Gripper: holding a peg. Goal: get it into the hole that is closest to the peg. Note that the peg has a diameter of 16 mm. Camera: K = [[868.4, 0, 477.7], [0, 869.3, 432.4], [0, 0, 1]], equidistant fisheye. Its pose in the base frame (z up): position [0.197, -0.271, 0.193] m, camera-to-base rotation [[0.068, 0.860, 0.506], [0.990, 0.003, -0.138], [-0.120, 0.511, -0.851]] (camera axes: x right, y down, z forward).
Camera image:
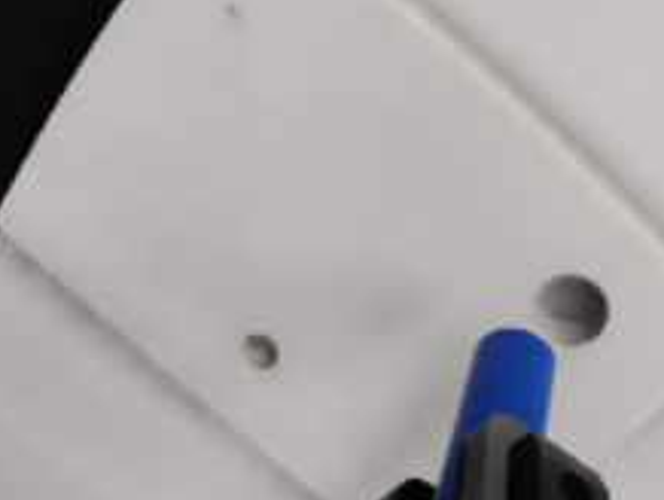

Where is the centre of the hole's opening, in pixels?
(569, 311)
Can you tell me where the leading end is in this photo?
(514, 360)
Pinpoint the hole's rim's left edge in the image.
(530, 306)
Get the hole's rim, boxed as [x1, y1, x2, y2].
[530, 275, 607, 346]
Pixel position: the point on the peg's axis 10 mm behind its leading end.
(507, 394)
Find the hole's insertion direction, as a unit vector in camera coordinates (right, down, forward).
[0.12, -0.51, 0.85]
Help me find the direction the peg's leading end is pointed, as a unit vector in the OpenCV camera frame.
[0.16, -0.69, 0.70]
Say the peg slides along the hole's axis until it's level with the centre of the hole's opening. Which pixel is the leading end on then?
(524, 310)
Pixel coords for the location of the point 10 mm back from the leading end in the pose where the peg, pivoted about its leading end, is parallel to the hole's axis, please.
(510, 384)
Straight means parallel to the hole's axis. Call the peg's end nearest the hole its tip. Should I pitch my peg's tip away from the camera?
Yes.
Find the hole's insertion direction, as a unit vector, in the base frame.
[0.00, 0.00, -1.00]
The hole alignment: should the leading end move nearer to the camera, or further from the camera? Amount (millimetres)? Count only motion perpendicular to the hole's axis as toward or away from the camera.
1 mm nearer
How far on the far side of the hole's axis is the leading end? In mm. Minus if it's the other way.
1
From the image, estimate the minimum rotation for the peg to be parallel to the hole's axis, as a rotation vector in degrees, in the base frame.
[-4, -13, 0]
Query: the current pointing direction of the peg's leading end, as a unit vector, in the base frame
[-0.23, 0.06, -0.97]
